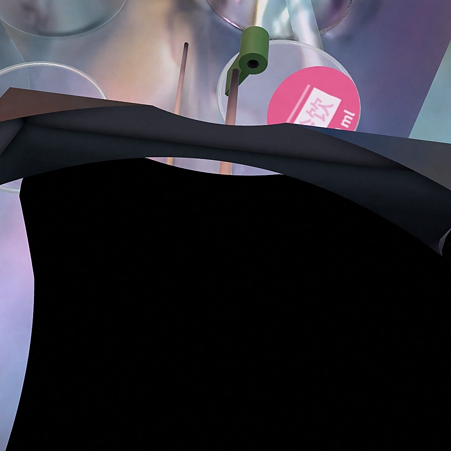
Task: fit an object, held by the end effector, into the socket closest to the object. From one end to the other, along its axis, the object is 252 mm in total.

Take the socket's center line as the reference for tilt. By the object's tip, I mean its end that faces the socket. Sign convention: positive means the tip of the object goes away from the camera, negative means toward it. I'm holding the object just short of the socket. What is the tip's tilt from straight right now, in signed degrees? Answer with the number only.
19

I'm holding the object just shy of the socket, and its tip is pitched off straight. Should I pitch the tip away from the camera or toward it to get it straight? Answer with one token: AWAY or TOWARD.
TOWARD

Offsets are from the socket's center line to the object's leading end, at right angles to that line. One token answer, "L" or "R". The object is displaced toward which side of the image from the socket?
L

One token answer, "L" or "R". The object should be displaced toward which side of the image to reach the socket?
R

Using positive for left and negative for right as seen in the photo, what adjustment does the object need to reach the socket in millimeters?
-10.0 mm

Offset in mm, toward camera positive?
-2.8 mm

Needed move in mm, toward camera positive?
2.8 mm

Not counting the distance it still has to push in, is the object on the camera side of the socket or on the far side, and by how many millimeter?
On the far side, 2.8 mm.
